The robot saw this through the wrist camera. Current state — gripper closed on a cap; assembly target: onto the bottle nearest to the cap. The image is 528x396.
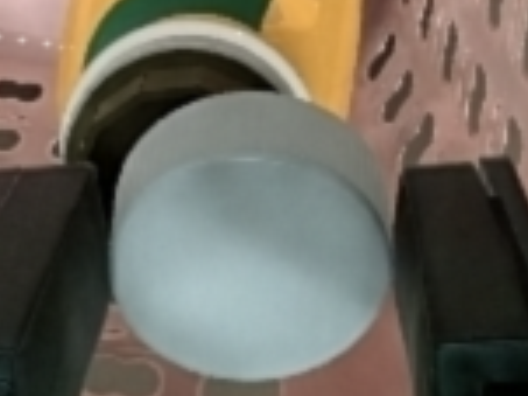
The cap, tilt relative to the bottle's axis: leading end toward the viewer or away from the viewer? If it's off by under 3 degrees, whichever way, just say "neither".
toward

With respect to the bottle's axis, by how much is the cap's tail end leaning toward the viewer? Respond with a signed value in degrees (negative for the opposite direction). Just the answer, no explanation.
-13

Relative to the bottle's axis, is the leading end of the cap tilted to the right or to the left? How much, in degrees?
3 degrees left

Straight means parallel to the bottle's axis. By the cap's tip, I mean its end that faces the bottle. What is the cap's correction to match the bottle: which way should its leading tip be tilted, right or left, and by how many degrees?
Right, 3 degrees

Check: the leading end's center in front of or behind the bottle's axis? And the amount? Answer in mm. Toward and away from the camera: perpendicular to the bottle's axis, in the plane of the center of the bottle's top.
2.8 mm in front

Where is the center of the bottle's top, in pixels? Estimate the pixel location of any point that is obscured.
[180, 194]

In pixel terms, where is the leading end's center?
[252, 205]

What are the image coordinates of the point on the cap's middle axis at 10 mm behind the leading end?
[251, 258]

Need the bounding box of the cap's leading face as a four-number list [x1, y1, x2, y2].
[116, 89, 388, 313]

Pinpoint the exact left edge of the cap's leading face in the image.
[116, 191]

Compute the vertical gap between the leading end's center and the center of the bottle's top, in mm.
5.8

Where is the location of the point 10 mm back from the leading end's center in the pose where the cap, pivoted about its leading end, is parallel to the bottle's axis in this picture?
[249, 244]

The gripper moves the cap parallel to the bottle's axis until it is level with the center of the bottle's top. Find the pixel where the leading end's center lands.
[254, 185]
